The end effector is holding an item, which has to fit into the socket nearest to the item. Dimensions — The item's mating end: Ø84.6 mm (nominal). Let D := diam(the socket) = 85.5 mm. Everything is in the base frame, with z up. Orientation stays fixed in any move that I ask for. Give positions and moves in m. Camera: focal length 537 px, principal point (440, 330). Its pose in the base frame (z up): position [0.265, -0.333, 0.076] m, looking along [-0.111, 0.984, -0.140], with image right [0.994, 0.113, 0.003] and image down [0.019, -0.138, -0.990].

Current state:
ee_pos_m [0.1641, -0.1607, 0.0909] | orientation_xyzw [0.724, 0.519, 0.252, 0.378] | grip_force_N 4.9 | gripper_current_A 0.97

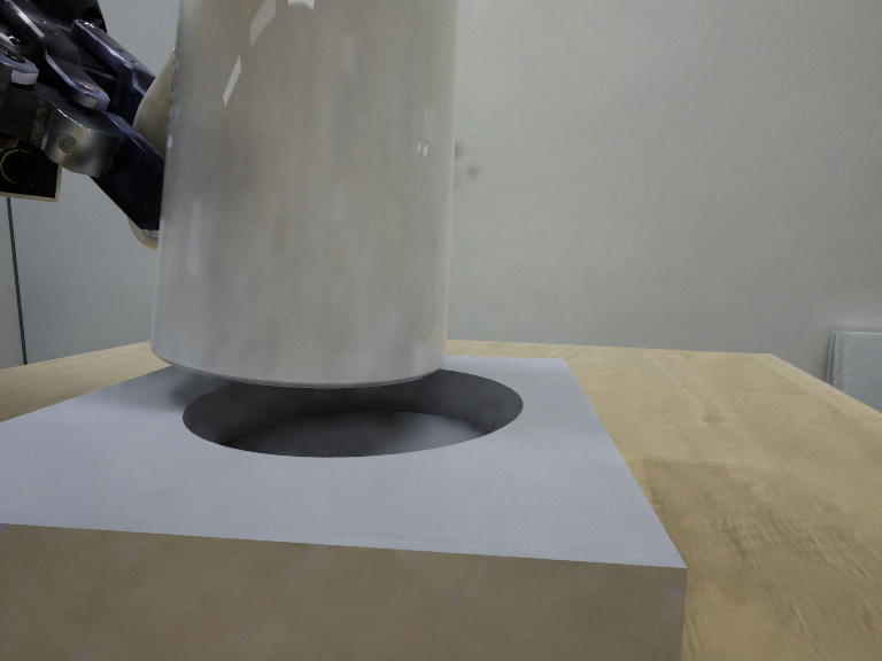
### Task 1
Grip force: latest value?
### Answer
4.9 N
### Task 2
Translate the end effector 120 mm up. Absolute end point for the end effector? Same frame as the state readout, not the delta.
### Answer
[0.1641, -0.1607, 0.2109]
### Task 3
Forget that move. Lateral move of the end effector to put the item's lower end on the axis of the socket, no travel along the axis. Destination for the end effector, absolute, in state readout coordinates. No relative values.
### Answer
[0.1859, -0.1809, 0.0909]
